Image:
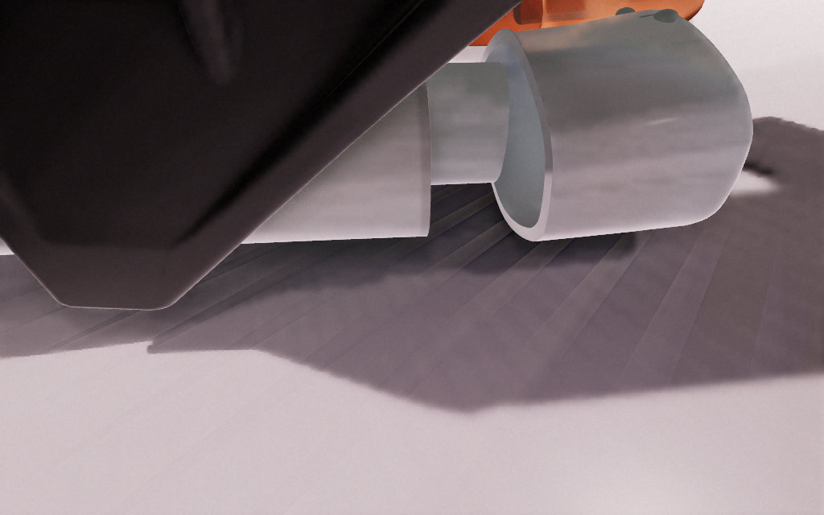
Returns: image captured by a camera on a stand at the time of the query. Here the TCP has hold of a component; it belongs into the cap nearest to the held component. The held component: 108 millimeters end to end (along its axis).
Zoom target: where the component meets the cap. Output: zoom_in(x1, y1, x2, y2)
zoom_in(280, 0, 650, 370)
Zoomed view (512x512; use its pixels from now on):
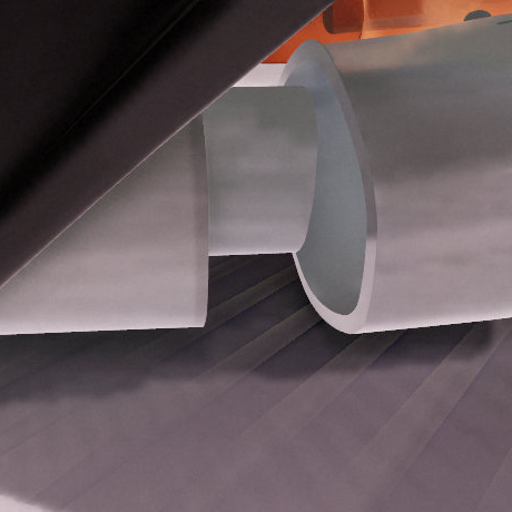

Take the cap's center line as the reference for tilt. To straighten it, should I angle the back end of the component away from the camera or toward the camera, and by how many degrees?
Away from the camera, 4 degrees

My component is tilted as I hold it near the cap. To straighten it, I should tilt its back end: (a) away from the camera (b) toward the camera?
a

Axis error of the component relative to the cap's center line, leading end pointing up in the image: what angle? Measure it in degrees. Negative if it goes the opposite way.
-5

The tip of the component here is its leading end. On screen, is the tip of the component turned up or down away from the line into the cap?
down

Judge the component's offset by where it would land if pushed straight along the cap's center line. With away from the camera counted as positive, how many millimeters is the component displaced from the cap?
-1.8 mm

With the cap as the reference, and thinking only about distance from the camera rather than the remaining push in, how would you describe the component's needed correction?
Further from the camera

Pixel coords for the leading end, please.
(295, 173)

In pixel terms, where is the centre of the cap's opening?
(310, 186)

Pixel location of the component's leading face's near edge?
(320, 169)

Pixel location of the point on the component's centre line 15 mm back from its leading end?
(167, 178)

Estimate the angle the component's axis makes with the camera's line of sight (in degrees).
74°

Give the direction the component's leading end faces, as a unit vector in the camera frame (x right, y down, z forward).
[1.00, -0.05, 0.05]

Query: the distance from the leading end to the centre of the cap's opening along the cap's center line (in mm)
2.2 mm

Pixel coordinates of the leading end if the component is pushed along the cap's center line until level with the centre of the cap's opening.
(314, 171)
